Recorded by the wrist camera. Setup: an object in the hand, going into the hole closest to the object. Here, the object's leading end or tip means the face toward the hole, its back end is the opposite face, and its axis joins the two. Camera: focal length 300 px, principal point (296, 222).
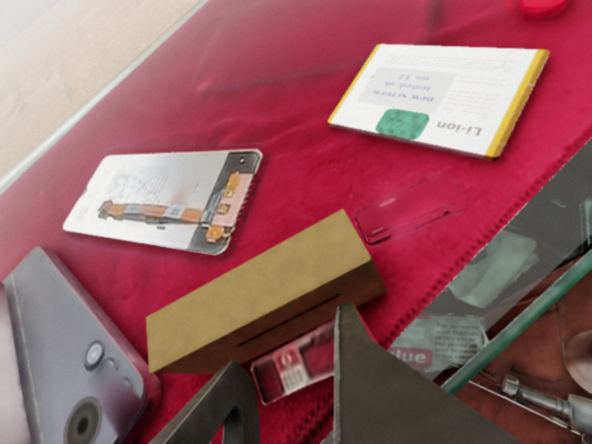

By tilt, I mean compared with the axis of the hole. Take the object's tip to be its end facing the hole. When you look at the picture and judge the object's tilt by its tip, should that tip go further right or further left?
The tip should go further right.

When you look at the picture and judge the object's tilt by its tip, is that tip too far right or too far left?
The tip is too far left.

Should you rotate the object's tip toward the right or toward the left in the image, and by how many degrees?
Toward the right, 4°

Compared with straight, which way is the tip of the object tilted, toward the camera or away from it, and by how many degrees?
Toward the camera, 10°

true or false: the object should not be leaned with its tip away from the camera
false
